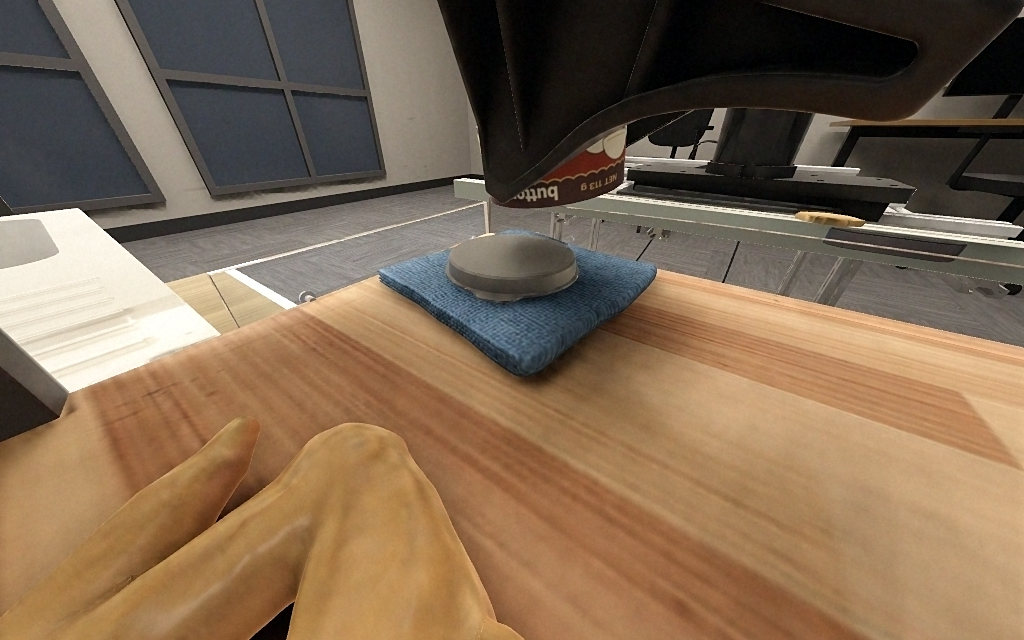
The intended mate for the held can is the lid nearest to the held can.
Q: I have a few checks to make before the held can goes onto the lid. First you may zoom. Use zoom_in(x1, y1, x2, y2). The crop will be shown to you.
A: zoom_in(370, 10, 710, 350)
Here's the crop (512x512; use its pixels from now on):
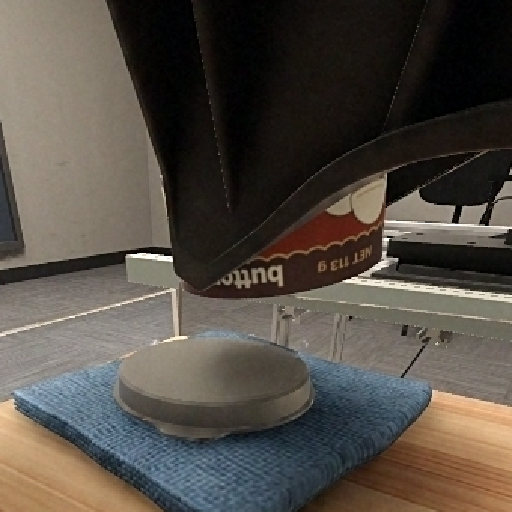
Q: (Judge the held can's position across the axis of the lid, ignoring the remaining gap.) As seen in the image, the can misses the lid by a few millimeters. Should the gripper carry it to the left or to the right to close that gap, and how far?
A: To the left, 19.2 mm
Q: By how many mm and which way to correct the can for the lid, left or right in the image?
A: 19.2 mm left
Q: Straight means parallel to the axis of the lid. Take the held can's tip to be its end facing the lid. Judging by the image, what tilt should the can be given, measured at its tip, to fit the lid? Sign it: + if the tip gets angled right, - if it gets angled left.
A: -9°
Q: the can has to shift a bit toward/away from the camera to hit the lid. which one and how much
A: toward, 19.6 mm
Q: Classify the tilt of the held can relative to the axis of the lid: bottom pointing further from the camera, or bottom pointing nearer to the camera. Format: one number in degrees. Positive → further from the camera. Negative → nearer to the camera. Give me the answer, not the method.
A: 6
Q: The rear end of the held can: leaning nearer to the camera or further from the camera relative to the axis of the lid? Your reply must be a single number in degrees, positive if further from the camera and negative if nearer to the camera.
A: -6
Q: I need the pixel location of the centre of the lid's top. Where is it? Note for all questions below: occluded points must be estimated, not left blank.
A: [214, 364]
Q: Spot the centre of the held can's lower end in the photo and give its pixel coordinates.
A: [277, 264]
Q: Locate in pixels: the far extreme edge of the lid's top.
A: [220, 336]
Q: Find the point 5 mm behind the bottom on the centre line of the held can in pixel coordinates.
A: [276, 248]
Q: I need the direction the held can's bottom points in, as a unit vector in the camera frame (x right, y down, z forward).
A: [0.16, 0.79, 0.60]
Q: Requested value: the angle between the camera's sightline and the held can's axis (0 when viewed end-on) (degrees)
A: 76
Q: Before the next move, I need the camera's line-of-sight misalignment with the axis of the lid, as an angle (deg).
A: 70
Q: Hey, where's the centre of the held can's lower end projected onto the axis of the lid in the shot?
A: [215, 273]
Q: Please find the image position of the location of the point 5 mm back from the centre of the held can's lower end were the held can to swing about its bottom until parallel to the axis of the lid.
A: [278, 247]
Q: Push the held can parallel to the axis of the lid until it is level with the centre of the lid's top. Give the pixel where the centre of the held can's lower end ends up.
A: [271, 347]
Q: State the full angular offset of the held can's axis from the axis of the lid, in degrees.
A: 11
